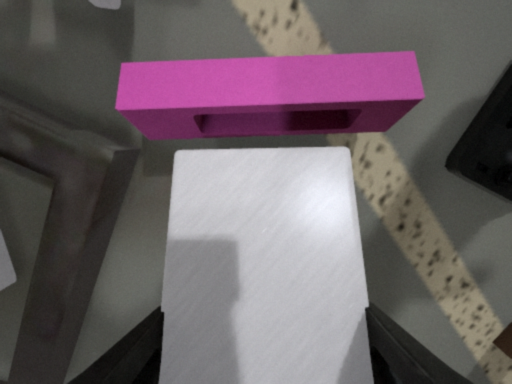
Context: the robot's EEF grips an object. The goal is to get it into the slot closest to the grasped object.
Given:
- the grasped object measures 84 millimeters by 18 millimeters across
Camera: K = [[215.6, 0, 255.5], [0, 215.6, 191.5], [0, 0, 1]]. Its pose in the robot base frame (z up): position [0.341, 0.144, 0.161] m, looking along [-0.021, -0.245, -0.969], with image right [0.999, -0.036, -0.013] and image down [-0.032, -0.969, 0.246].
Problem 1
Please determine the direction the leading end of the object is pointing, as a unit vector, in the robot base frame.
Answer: [0.02, 0.88, -0.47]
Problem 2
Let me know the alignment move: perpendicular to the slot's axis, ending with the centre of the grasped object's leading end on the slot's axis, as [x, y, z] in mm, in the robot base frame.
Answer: [8.5, -0.8, -1.6]
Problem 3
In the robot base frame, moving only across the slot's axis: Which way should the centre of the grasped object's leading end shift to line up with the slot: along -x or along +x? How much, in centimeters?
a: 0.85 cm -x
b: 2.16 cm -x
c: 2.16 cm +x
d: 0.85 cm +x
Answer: d
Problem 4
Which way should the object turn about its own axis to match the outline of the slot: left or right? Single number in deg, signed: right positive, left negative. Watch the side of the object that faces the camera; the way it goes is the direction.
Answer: +0.3
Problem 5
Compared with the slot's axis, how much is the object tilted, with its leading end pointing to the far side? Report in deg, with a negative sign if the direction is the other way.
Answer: +0.8
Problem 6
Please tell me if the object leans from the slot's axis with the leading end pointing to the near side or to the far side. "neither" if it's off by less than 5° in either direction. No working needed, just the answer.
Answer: neither
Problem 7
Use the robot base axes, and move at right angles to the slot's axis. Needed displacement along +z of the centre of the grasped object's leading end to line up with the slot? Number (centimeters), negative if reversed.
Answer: -0.16
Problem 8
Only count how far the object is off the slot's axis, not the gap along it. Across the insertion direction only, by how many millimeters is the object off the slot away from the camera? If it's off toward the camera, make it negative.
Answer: -2.2 mm
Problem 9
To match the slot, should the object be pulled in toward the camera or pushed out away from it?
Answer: Pushed out
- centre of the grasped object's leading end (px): (261, 153)
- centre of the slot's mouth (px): (276, 122)
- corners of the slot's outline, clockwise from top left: (191, 114), (364, 108), (348, 128), (201, 133)
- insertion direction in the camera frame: [-0.03, -0.97, 0.23]
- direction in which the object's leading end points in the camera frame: [-0.01, -0.97, 0.24]
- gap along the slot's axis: 1.86 cm
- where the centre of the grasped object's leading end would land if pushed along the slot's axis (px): (260, 121)
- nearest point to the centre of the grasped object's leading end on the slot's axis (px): (277, 154)
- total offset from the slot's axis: 0.87 cm
